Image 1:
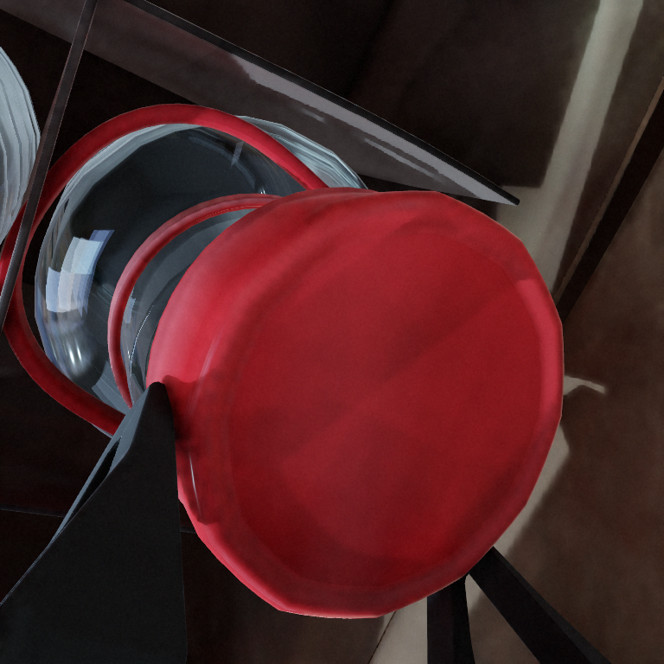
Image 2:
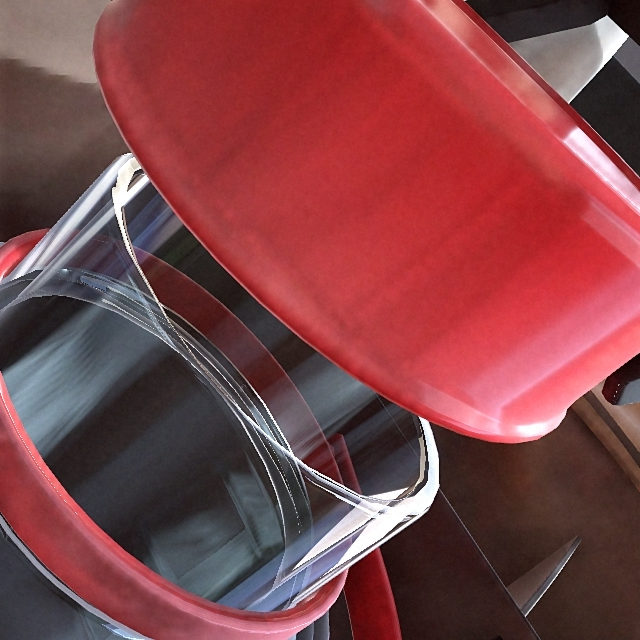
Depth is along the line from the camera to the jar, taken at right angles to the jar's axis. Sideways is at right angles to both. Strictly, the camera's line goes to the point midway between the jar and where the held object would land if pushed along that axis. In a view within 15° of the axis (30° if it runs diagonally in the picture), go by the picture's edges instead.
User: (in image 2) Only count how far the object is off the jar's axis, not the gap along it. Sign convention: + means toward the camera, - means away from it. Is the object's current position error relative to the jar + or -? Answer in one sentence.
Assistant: The error is +.
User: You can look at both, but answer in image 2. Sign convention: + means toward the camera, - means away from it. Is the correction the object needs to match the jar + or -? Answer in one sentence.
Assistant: The correction is -.
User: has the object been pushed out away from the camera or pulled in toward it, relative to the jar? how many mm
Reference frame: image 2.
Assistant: pulled in toward the camera, 9.7 mm
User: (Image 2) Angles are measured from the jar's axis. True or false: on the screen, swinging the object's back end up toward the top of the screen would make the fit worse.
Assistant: True
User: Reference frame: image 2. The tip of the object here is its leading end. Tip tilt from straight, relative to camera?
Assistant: 9° away from the camera.
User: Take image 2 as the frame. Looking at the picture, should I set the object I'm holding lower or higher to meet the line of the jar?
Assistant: lower
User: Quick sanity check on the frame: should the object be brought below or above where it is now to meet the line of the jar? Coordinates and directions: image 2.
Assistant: Below
